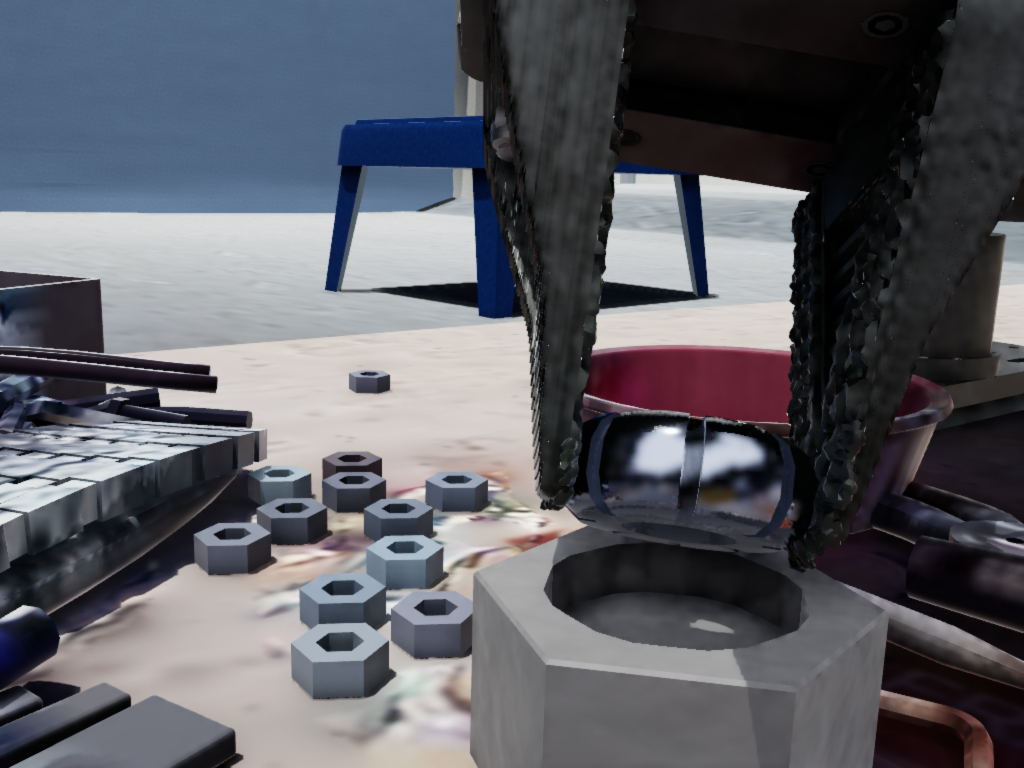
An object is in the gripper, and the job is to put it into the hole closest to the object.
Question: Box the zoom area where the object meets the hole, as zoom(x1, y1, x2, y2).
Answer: zoom(440, 318, 890, 768)
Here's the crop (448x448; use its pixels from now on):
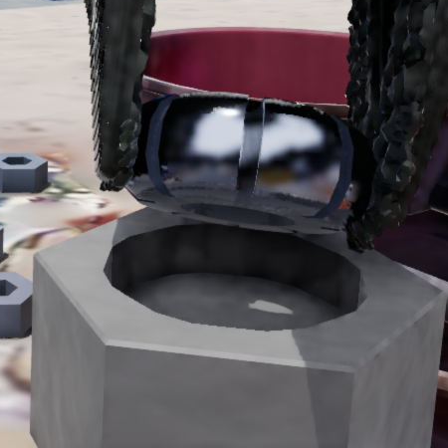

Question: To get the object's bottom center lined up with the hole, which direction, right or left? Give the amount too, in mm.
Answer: Left, 0.1 mm

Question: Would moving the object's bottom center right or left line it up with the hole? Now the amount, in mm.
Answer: Left, 0.1 mm

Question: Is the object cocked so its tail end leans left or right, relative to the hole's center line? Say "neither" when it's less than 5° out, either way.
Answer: neither

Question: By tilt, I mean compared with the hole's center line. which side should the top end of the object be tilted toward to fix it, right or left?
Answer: left

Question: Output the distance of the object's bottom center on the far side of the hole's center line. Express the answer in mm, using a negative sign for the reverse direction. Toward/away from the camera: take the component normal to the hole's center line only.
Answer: 0.1

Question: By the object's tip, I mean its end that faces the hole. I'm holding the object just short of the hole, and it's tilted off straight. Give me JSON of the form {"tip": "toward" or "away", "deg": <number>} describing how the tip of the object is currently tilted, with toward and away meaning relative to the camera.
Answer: {"tip": "toward", "deg": 27}

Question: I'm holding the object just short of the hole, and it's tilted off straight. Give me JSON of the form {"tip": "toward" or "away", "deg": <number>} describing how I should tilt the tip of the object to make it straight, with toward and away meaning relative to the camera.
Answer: {"tip": "away", "deg": 27}

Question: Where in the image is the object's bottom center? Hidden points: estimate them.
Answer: [237, 214]

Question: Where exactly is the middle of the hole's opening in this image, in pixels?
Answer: [233, 270]

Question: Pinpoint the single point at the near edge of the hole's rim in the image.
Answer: [229, 329]

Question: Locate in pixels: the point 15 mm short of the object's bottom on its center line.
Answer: [248, 121]

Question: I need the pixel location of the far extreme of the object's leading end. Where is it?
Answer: [233, 227]

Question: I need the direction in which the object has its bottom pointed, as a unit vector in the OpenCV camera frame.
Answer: [-0.16, 0.96, -0.25]

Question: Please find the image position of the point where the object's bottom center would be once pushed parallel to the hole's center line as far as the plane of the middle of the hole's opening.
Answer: [233, 270]

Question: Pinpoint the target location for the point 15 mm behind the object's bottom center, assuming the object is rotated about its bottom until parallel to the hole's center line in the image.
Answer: [243, 121]

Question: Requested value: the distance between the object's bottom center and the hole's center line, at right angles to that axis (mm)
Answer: 0.1 mm
